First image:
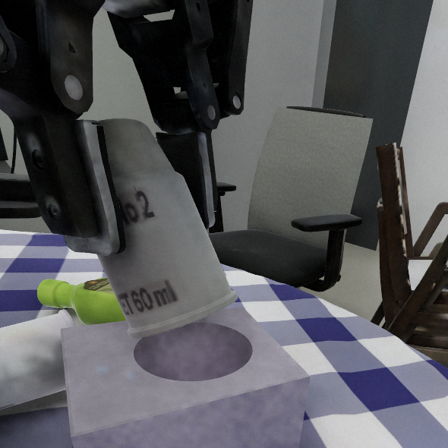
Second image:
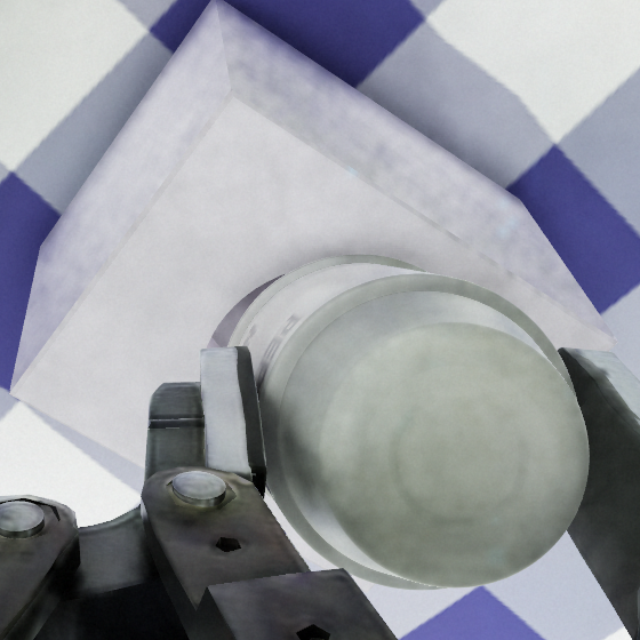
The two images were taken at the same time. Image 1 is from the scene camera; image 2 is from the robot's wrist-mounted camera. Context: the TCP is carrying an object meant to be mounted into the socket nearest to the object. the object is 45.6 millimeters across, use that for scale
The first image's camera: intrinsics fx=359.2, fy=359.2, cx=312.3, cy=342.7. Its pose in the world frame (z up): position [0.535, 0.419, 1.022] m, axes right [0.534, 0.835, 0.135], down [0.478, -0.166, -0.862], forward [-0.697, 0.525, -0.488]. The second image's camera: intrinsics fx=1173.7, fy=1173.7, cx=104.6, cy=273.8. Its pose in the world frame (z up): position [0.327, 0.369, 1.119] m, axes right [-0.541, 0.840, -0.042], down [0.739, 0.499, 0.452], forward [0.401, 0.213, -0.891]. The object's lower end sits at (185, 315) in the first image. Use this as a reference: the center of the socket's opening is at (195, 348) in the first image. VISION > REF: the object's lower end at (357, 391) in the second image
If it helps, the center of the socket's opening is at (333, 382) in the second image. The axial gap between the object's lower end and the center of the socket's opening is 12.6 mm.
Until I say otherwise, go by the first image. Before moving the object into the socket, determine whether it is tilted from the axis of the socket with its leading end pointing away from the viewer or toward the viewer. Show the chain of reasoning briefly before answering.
If it were straight, the object would be seen about 64° from end-on
It's seen about 82° from end-on
Its back end leans 82 - 64 = 18° away from the viewer, so its leading end points toward the viewer
So: Toward
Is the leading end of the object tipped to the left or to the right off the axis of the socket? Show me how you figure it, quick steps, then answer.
Leading end at (185, 315)
50 mm back along its center line: (131, 191)
If it were straight, that would be at (180, 187)
The difference has a component of 52.8 px to the left
At about 3.02 px/mm, that's 52.8 / 3.02 = 17.5 mm
Its back end leans asin(17.5 / 50) = 20° that way, so its leading end points to the right
So: Right
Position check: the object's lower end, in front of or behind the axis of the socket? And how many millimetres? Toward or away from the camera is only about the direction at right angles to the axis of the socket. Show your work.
The first image: leading end at (185, 315), socket at (195, 348)
The second image: leading end at (357, 391), socket at (333, 382)
Let g be the gap along the axis, d the offset away from the first image's camera, and s the offset to the right in the first image
s ≈ -3.5 mm
In the first image it looks 13.6 mm out along the axis: 0.86 g + 0.52 d + 0.01 s = 13.6
In the second image it looks 3.5 mm across the axis (right is positive): 0.9 d + 0.43 s = 3.5
Solving: g = 12.5 mm, d = 5.6 mm
So: Behind, 5.6 mm
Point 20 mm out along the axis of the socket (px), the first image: (194, 305)
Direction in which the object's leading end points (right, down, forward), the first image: [0.29, 0.90, 0.32]
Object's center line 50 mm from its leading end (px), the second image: (419, 432)
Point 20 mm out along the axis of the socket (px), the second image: (349, 447)
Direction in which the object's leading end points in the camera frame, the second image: [0.06, 0.00, 1.00]
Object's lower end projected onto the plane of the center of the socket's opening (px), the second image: (346, 352)
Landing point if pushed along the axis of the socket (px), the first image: (187, 341)
